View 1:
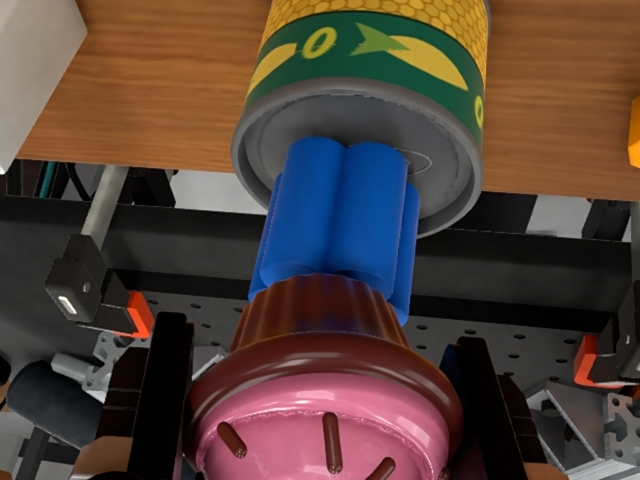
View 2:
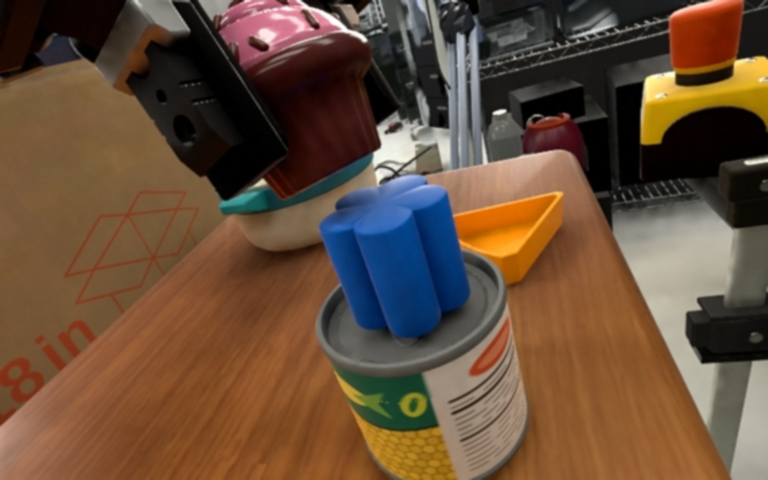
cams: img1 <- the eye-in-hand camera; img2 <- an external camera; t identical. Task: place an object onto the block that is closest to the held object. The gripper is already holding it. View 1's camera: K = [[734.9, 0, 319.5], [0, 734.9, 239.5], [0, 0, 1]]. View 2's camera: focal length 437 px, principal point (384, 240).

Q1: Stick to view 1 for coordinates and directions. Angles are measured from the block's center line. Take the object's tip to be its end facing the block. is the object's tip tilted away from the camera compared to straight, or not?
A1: yes
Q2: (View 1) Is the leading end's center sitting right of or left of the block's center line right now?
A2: Left
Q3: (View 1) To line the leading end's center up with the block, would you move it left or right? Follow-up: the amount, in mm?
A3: Right, 1 mm
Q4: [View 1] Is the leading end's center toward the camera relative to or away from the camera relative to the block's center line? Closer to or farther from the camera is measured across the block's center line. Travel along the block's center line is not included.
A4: Toward
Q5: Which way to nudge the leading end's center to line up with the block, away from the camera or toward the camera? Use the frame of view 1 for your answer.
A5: Away
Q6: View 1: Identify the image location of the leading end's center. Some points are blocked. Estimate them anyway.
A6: (317, 326)
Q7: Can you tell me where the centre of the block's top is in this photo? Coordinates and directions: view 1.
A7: (326, 305)
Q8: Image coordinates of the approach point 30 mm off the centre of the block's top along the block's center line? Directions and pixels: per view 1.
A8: (305, 431)
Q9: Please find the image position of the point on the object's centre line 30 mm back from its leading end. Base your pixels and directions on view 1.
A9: (322, 453)
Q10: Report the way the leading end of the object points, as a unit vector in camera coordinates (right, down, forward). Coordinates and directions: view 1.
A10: [-0.03, -0.68, 0.74]
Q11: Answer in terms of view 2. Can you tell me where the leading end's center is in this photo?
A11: (332, 174)
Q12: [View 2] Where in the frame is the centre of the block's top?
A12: (381, 202)
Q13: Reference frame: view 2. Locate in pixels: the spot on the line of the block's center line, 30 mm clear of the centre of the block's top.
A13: (348, 99)
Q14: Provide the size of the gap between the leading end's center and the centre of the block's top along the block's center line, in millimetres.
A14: 11 mm
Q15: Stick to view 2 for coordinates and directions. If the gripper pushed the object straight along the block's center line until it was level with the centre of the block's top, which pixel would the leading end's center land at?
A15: (344, 207)
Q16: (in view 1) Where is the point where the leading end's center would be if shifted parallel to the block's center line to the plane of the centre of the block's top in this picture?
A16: (325, 280)
